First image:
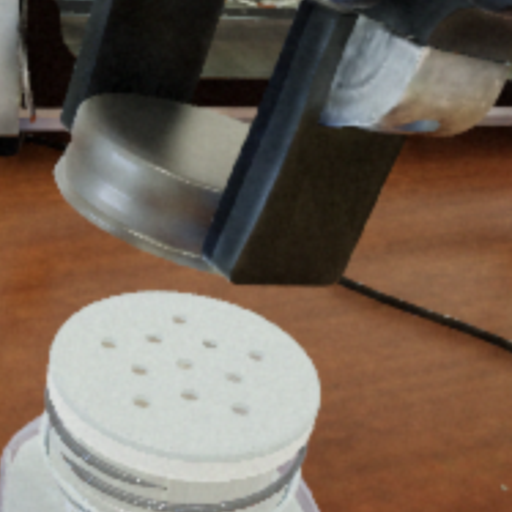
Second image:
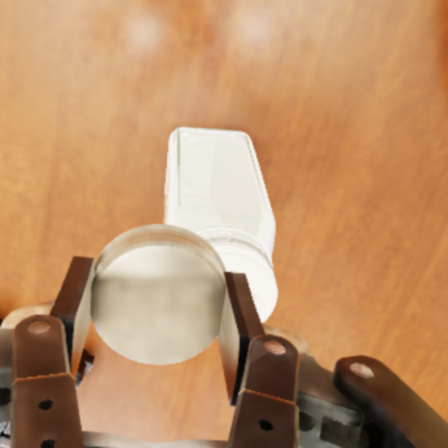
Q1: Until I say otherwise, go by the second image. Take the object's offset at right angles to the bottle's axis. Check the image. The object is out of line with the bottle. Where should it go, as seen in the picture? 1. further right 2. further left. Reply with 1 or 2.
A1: 1

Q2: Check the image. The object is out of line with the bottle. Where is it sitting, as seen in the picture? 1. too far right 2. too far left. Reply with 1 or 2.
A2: 2

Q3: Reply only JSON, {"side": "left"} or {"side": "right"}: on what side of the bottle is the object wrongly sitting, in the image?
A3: {"side": "left"}

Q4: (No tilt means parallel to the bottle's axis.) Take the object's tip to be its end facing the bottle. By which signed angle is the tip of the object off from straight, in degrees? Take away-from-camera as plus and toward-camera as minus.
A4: +12°

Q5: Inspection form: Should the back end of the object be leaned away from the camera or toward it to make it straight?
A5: The back end should be leaned 12° away from the camera.

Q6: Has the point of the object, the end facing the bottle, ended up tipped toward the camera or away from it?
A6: Away from it

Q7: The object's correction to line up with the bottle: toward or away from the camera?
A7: Away

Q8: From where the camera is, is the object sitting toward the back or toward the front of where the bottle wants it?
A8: front
